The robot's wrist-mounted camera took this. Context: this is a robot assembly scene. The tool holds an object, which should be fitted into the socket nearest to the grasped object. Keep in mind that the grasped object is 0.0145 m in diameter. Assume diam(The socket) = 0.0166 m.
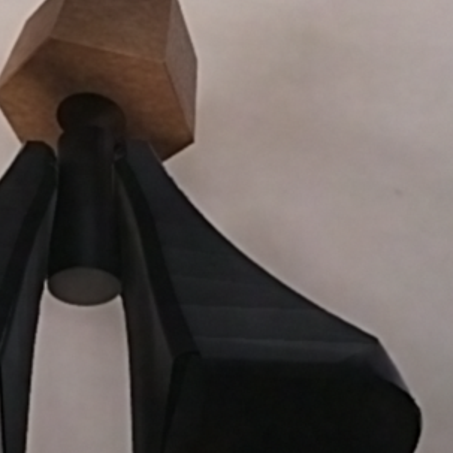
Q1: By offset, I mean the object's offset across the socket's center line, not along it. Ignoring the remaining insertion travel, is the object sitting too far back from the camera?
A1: Yes.
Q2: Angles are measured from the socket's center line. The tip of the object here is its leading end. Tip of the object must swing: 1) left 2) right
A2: 2
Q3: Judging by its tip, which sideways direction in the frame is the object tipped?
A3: Left
